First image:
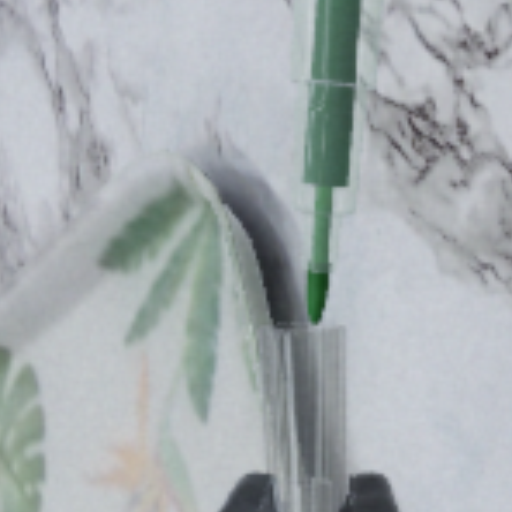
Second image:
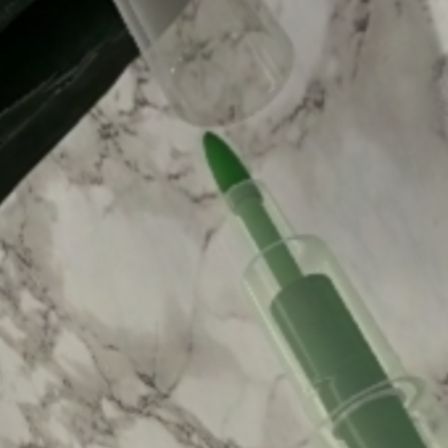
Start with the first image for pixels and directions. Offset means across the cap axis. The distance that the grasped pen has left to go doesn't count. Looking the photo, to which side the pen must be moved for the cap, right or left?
Left
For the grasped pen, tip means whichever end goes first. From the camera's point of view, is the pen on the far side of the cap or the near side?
The near side
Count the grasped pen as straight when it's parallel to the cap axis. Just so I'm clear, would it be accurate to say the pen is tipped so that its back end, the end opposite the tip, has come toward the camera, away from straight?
Yes
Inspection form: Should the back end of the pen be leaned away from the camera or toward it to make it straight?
The back end should be leaned 2.4° away from the camera.
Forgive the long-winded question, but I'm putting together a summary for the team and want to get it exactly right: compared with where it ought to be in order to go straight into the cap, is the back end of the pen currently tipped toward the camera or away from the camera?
Toward
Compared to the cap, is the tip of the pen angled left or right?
Left.
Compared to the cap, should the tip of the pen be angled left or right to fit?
Right.
